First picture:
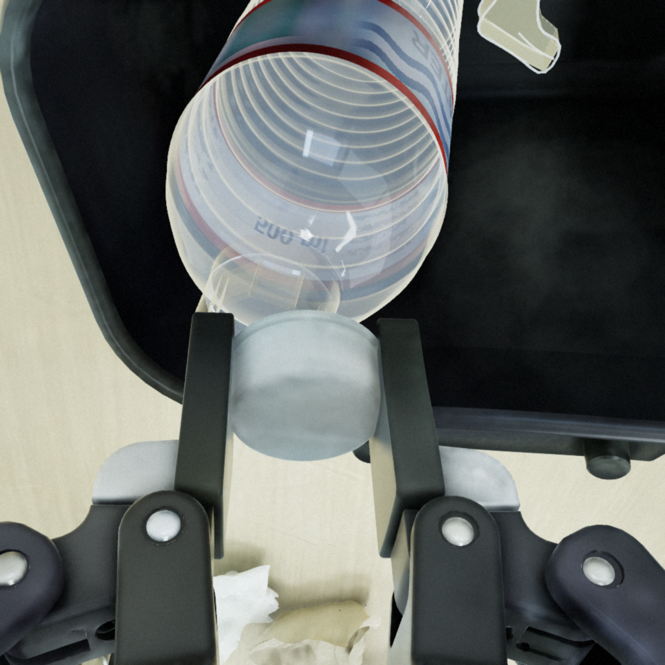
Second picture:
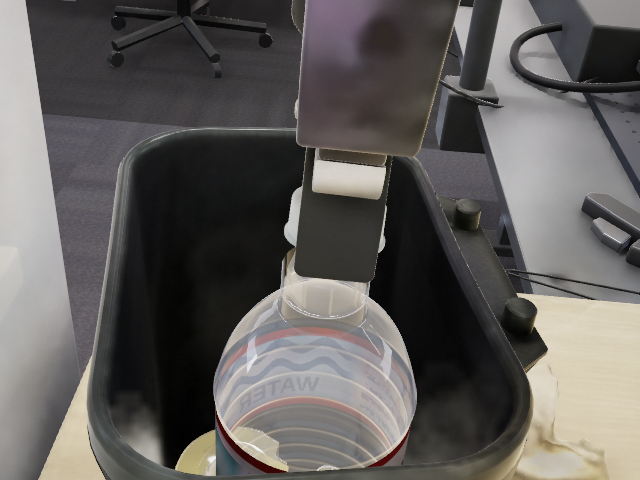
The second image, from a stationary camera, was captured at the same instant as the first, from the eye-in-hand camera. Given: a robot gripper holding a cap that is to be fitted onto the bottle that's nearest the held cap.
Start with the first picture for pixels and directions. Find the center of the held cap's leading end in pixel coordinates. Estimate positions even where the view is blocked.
[304, 365]
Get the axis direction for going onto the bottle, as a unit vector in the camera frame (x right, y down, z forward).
[0.15, -0.68, 0.72]
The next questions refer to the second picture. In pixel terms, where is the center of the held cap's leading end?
[334, 237]
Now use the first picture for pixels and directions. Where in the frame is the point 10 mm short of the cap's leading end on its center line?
[305, 409]
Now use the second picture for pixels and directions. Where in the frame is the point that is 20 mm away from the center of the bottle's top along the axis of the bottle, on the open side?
[332, 206]
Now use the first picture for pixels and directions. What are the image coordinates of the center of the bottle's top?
[259, 337]
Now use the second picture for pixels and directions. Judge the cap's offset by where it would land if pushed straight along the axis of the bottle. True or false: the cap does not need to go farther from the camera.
True
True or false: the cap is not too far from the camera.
False
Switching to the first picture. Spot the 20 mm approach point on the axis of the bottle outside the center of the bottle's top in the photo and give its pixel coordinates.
[233, 420]
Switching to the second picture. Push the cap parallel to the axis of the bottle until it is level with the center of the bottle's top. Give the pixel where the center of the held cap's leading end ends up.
[333, 247]
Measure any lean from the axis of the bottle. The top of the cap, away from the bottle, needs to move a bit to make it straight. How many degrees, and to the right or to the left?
2° to the left
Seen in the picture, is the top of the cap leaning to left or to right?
right
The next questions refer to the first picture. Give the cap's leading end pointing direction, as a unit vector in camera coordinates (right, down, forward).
[-0.04, -0.73, 0.68]
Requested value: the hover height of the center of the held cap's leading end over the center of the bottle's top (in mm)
4
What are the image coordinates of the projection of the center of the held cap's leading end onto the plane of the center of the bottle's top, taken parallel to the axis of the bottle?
[308, 351]
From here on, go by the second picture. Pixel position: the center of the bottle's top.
[326, 266]
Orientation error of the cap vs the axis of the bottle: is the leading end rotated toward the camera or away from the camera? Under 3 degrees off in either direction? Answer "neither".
Toward
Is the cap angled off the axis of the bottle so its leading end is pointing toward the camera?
Yes
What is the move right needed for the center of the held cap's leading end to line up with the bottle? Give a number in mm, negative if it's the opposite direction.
-1
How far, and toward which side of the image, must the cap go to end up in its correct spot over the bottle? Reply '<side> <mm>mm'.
left 1mm
